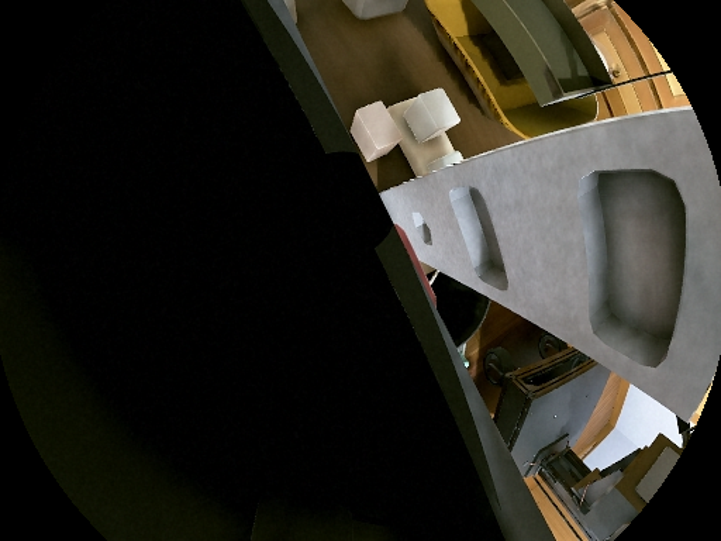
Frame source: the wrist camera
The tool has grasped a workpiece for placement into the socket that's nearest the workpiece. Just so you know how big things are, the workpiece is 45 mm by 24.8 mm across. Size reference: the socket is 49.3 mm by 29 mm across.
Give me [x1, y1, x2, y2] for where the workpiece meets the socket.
[380, 150, 600, 370]
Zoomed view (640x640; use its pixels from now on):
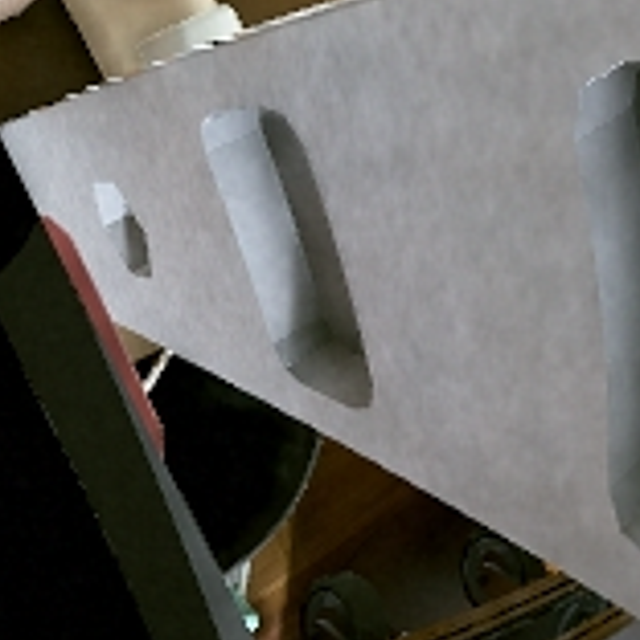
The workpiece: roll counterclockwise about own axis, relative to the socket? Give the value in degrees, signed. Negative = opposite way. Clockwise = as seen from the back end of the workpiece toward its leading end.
+5
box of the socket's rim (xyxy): [200, 106, 371, 409]
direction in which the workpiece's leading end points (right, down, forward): [0.88, -0.47, 0.01]
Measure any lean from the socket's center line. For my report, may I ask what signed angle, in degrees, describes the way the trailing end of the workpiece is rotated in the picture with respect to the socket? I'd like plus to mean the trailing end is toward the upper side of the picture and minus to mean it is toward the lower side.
-2°
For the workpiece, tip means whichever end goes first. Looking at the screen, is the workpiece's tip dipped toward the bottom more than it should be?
No
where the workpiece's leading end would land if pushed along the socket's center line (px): (252, 255)
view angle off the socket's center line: 62°
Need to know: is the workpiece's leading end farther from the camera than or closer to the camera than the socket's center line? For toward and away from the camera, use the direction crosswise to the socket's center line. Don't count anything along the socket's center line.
farther
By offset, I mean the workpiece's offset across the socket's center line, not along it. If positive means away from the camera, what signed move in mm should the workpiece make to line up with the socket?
-10.5 mm
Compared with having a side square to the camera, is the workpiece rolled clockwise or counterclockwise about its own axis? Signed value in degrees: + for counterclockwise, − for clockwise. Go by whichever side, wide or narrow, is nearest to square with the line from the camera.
-14
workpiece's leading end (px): (106, 330)
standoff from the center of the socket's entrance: 28.6 mm
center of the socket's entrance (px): (287, 260)
